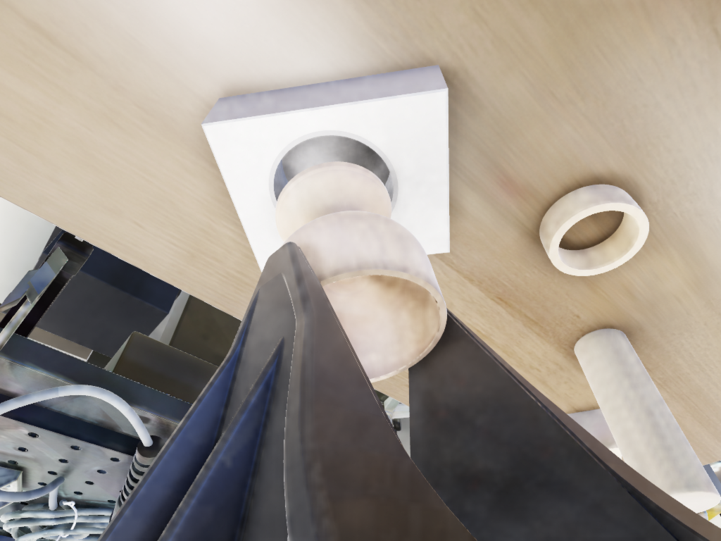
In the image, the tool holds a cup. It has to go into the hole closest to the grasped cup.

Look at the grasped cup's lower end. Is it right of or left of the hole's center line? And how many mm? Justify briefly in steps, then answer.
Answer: Leading end at (333, 213), hole at (333, 191)
Gap along the axis ≈ 10.2 mm
Pushed straight in, it lands at (335, 197)
Its miss has a component of 2.2 px right
Scale that way ≈ 2.67 px/mm
Offset = 2.2 / 2.67 = 0.8 mm
So: right, 0.8 mm
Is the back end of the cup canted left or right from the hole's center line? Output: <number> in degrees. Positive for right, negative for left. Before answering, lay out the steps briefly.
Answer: Leading end at (333, 213)
50 mm back along its center line: (356, 315)
If it were straight, that would be at (323, 317)
The difference has a component of 33.4 px right
At about 3.66 px/mm, that's 33.4 / 3.66 = 9.1 mm
Its back end leans asin(9.1 / 50) = 10° that way, so its leading end points left
So: 10
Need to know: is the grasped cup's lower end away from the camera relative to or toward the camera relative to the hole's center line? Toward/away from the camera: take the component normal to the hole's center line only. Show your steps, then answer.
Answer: Leading end at (333, 213), hole at (333, 191)
Gap along the axis ≈ 10.2 mm
Pushed straight in, it lands at (335, 197)
Its miss has a component of 5.7 px away from the camera
Scale that way ≈ 2.29 px/mm
Offset = 5.7 / 2.29 = 2.5 mm
So: away
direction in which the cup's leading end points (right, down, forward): [-0.17, -0.66, 0.73]
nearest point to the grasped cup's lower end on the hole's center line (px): (331, 207)
